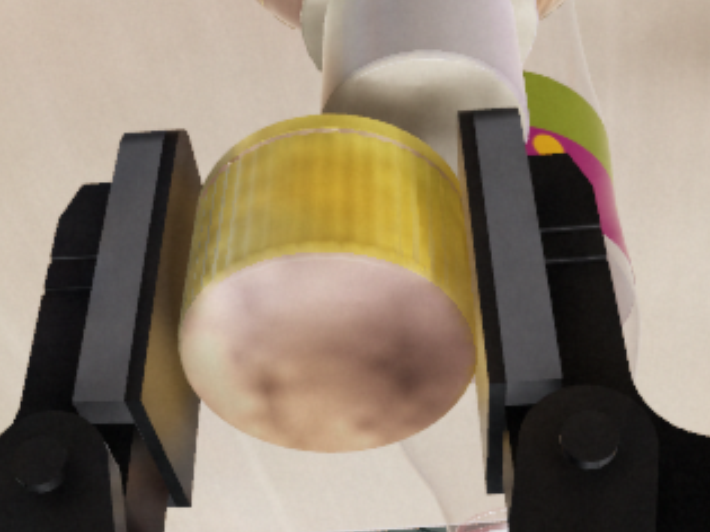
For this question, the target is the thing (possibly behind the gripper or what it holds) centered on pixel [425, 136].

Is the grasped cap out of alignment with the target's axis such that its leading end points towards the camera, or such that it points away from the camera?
Away
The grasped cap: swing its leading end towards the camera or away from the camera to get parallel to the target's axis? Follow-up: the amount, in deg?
9.1° towards
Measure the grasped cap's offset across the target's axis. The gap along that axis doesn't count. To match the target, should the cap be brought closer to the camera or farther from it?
Closer
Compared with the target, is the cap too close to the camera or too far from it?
Too far
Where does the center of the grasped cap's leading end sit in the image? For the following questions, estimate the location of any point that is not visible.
[332, 225]
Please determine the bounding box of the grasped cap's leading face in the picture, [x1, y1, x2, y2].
[196, 113, 468, 321]
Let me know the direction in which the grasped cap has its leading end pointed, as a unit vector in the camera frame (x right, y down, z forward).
[-0.01, -0.66, 0.75]
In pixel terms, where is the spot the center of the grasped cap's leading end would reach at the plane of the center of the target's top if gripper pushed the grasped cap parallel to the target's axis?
[334, 161]
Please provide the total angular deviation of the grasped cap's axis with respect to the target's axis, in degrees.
9.1
